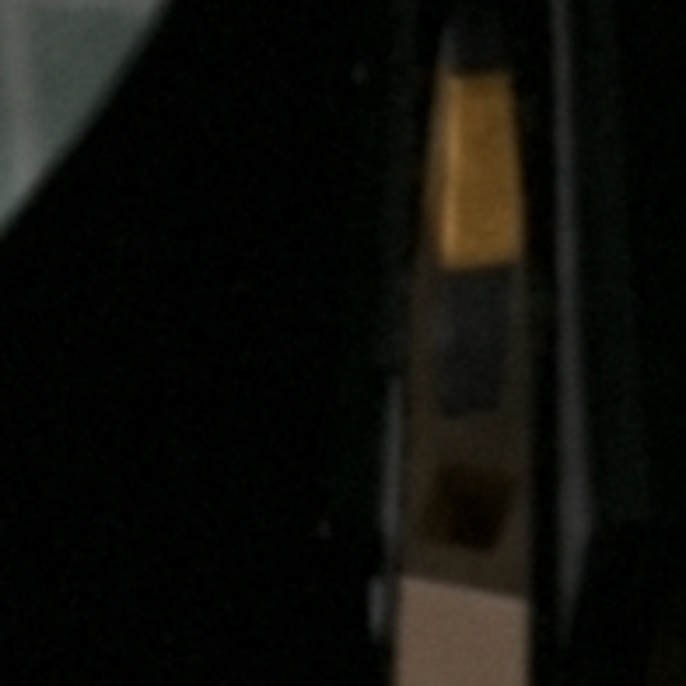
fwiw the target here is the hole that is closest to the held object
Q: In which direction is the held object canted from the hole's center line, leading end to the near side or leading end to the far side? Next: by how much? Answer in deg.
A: 0°
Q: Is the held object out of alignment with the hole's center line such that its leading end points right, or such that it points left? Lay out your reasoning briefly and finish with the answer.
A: Leading end at [463, 389]
30 mm back along its center line: [477, 108]
If it were straight, that would be at [421, 116]
The difference has a component of 56.5 px right
At about 14.93 px/mm, that's 56.5 / 14.93 = 3.8 mm
Its back end leans asin(3.8 / 30) = 7° that way, so its leading end points left
Final answer: left
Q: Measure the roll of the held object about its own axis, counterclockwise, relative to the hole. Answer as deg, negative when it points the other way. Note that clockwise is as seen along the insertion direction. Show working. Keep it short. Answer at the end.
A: Across its leading end, its midline runs from [428, 394] to [499, 383]
Matched to the hole, that would run from [429, 380] to [498, 397]
So it's rolled about 29° counterclockwise
Final answer: 29
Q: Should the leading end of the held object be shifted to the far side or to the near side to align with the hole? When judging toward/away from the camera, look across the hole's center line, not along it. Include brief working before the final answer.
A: Leading end at [463, 389], hole at [466, 506]
Gap along the axis ≈ 8.0 mm
Pushed straight in, it lands at [473, 451]
Its miss has a component of 53.5 px to the far side
Scale that way ≈ 10.53 px/mm
Offset = 53.5 / 10.53 = 5.1 mm
Final answer: near side
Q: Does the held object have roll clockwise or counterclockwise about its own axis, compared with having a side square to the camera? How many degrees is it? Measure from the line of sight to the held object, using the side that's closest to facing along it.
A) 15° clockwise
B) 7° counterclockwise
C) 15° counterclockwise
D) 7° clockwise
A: C
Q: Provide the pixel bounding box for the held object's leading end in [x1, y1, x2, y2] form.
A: [419, 351, 508, 427]
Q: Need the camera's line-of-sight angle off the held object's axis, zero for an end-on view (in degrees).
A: 39
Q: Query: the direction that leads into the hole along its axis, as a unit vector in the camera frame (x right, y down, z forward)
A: [0.08, 0.68, 0.73]
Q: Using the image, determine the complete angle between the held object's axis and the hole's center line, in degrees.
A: 7
